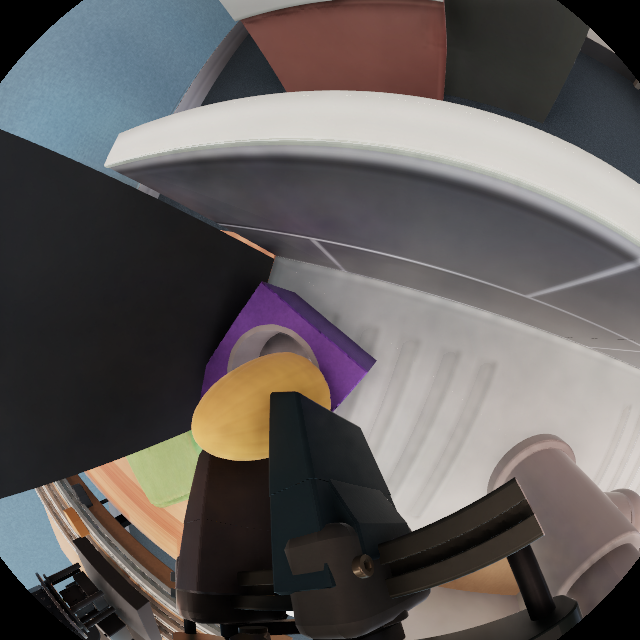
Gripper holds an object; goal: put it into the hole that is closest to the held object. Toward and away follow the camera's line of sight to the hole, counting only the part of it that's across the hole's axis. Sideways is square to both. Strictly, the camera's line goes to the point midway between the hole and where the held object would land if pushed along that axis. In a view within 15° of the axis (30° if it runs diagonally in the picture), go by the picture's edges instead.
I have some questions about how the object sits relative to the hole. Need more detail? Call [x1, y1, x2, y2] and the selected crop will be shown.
[140, 280, 430, 570]
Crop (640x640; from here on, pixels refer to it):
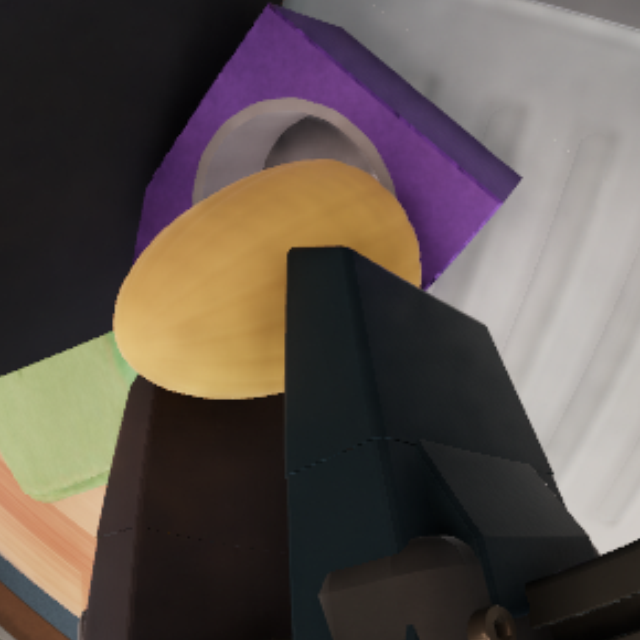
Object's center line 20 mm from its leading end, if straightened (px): (264, 294)
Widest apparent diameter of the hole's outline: 205 px
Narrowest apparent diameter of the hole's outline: 179 px
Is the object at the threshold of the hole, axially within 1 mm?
No
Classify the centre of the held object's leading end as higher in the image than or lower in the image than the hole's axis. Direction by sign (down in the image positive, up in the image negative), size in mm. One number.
+9
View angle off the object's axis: 31°
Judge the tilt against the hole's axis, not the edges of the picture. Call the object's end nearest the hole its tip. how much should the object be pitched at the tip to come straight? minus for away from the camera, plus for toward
-4°
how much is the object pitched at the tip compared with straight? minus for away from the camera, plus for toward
+4°
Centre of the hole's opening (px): (287, 214)
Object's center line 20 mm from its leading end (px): (254, 290)
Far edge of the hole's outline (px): (211, 248)
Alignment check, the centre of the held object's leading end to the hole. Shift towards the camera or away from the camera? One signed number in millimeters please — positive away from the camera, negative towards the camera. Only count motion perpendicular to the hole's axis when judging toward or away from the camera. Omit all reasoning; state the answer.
+5
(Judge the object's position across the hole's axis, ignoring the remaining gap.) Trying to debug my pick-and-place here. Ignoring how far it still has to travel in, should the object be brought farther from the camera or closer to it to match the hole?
Farther
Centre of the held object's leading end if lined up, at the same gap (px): (273, 218)
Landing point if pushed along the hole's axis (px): (336, 253)
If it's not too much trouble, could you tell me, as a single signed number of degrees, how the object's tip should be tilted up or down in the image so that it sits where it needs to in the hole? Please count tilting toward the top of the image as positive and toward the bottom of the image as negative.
+3°
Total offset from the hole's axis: 11 mm
